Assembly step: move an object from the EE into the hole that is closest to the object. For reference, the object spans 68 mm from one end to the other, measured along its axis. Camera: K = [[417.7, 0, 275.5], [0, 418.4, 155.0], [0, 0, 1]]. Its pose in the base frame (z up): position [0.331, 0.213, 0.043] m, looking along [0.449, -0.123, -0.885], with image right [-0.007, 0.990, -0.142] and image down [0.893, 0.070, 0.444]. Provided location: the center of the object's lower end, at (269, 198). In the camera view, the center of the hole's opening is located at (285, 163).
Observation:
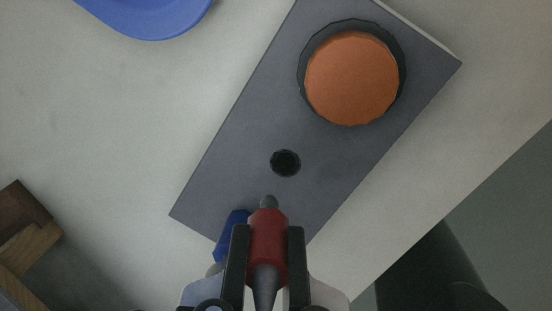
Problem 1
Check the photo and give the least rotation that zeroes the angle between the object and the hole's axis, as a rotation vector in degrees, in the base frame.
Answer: [7, -1, 0]

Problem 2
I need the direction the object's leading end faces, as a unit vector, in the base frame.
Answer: [-0.02, -0.13, -0.99]

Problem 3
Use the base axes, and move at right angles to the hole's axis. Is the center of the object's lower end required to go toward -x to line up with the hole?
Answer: Yes

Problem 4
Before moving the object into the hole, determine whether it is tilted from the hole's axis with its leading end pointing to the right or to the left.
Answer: Left

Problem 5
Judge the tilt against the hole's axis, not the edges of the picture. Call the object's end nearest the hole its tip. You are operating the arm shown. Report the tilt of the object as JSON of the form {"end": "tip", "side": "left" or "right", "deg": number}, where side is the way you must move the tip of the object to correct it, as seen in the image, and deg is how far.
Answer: {"end": "tip", "side": "right", "deg": 7}

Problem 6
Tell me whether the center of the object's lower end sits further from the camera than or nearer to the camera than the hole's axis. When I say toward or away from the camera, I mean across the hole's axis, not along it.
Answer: Further

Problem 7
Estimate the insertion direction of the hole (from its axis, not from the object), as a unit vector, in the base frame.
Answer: [0.00, 0.00, -1.00]

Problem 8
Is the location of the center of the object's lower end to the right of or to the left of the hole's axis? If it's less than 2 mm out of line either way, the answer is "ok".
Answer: Left

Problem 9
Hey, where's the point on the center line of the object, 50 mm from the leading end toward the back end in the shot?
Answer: (265, 284)

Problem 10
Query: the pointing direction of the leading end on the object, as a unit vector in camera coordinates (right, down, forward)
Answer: [0.02, -0.47, 0.88]

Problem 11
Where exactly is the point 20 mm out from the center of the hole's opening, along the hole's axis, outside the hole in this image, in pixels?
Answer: (279, 184)

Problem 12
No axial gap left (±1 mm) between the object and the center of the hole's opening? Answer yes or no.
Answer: No

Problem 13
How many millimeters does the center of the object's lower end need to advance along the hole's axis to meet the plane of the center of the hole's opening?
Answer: 23.1 mm

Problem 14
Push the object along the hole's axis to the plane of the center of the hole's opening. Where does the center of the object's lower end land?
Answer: (277, 173)
